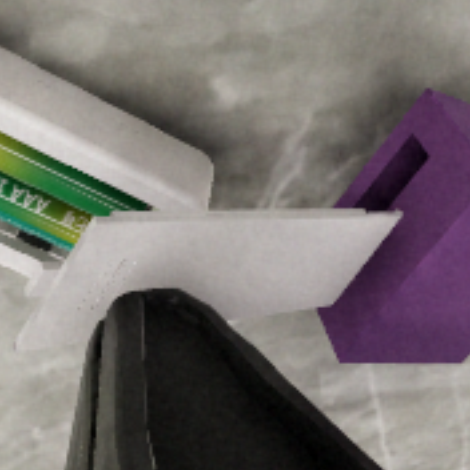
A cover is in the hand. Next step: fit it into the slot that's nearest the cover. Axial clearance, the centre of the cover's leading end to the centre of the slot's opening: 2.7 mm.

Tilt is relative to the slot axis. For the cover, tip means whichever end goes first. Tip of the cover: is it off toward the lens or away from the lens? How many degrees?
Away from the lens, 5°

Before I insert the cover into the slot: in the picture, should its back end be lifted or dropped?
Lifted

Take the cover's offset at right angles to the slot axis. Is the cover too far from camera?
No

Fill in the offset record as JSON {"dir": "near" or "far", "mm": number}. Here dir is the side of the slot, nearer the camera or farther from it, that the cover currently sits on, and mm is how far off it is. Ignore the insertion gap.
{"dir": "near", "mm": 2.4}

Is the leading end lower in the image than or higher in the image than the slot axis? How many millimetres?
Lower, 11.3 mm

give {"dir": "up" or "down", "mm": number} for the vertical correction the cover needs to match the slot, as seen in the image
{"dir": "up", "mm": 11.3}

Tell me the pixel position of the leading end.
x=368, y=257

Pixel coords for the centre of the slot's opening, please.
x=378, y=196

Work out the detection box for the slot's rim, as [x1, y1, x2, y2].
[331, 132, 429, 260]

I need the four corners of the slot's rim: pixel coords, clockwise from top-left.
x=412, y=132, x=429, y=156, x=345, y=260, x=331, y=233

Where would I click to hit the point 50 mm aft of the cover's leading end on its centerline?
x=131, y=277

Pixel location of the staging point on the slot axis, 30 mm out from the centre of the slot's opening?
x=257, y=170

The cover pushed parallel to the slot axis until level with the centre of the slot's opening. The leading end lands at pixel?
x=378, y=259

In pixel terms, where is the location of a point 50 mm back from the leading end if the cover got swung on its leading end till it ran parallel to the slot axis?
x=125, y=224
